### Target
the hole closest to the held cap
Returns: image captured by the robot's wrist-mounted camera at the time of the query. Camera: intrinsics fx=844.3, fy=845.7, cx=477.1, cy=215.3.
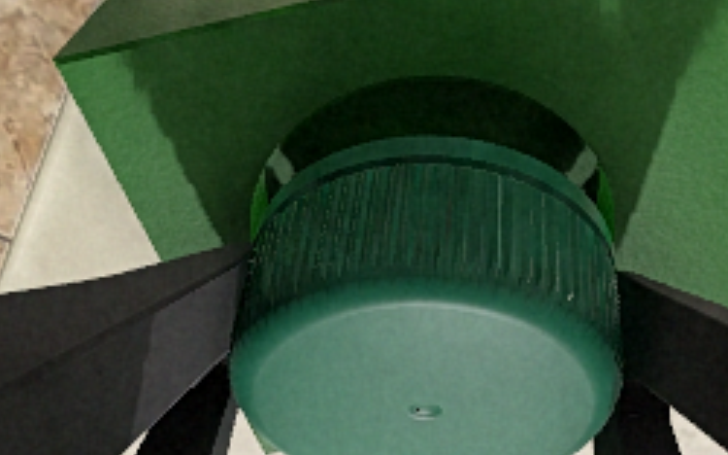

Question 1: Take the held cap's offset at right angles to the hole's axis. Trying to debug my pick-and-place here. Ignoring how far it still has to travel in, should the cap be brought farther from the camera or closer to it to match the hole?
Closer
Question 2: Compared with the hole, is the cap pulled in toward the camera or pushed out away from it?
Pushed out
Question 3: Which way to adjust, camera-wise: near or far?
Near.
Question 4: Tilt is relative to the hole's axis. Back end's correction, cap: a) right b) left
a
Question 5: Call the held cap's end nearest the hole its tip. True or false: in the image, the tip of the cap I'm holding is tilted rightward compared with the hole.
True
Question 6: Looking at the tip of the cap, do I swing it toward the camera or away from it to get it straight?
Away
